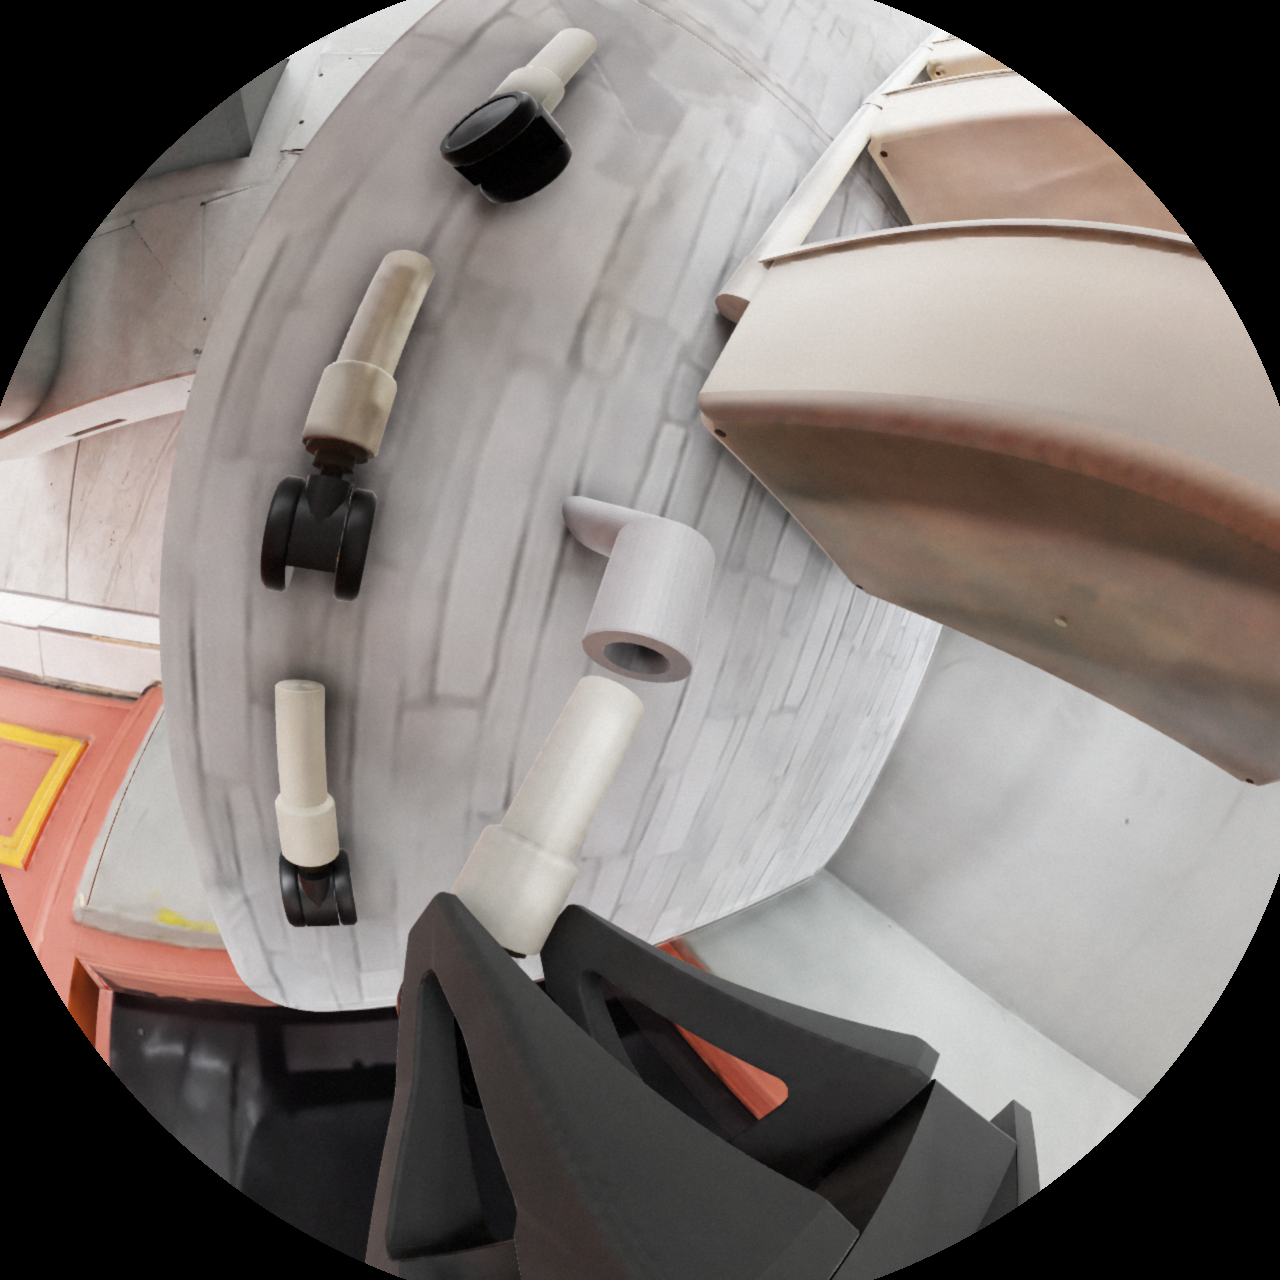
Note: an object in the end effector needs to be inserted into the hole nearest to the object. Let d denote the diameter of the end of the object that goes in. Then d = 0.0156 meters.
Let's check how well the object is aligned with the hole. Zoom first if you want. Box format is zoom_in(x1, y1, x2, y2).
zoom_in(390, 580, 820, 1010)
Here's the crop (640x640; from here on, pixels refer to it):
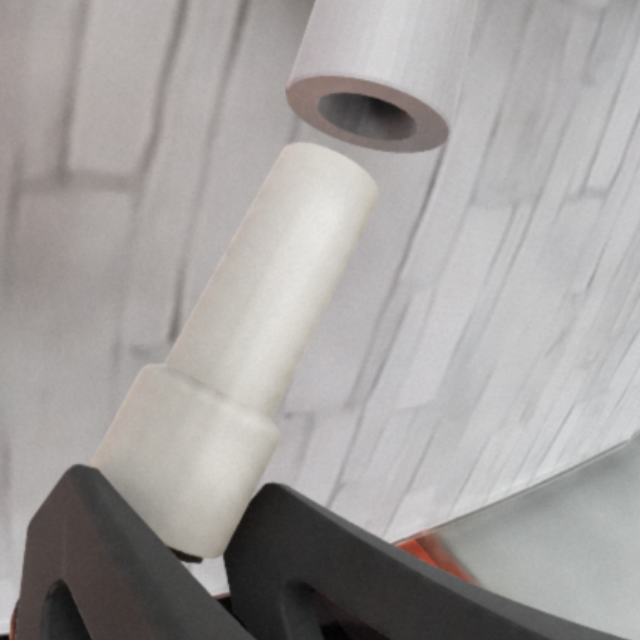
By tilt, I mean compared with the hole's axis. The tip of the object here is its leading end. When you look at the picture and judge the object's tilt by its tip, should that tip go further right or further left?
The tip should go further left.
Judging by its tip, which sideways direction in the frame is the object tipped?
Right
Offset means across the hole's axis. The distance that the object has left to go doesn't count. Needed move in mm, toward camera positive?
-4.4 mm
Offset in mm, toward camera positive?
4.4 mm
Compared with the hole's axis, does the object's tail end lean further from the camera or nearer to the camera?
Nearer
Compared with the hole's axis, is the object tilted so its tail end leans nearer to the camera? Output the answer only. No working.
Yes
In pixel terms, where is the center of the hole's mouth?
[366, 117]
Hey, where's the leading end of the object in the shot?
[331, 172]
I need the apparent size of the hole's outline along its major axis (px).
103 px
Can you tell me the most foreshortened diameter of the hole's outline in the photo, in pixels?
40 px
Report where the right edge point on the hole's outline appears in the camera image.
[417, 131]
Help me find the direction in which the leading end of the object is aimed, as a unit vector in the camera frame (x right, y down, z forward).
[0.40, -0.77, 0.50]
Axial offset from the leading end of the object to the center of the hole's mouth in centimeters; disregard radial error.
1.17 cm
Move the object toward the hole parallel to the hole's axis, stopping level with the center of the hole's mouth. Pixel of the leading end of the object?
[351, 102]
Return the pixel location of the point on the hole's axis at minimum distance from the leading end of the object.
[348, 186]
